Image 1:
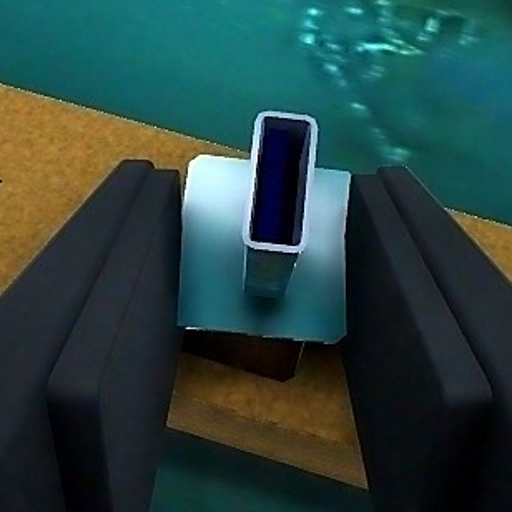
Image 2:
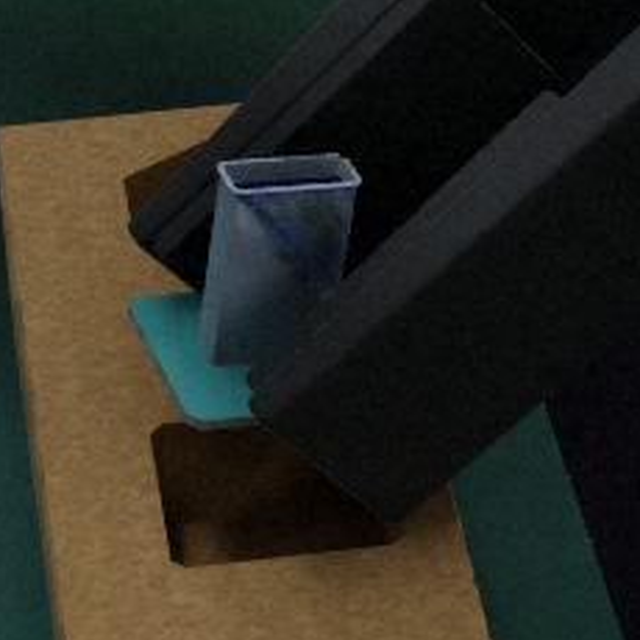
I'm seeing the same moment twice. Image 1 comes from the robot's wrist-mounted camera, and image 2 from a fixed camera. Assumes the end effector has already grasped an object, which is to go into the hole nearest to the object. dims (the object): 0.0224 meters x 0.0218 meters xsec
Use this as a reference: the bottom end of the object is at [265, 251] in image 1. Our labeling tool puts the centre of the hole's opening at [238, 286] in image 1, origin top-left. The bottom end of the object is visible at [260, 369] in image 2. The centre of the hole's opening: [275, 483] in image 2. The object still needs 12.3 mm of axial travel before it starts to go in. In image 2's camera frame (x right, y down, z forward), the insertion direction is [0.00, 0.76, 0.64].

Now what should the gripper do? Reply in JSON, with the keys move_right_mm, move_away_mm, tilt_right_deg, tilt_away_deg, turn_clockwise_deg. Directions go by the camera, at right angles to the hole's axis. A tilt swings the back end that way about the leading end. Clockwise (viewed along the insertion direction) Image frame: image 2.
{"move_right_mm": 0.9, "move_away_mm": -3.1, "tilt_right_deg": -9, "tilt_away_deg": -4, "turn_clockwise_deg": 11}
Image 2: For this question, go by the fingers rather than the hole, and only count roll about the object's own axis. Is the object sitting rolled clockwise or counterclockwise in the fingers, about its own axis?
Clockwise
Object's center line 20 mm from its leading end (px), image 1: [275, 190]
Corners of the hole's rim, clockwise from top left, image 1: [191, 199], [333, 240], [292, 385], [134, 336]
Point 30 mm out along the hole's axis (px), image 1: [242, 168]
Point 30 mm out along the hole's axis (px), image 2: [264, 245]
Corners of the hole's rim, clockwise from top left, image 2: [148, 425], [374, 400], [408, 542], [172, 569]
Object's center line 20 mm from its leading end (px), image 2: [285, 200]
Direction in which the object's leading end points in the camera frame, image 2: [-0.15, 0.80, 0.58]
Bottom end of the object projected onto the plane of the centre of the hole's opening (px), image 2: [265, 464]
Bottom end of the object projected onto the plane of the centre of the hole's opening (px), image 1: [260, 288]
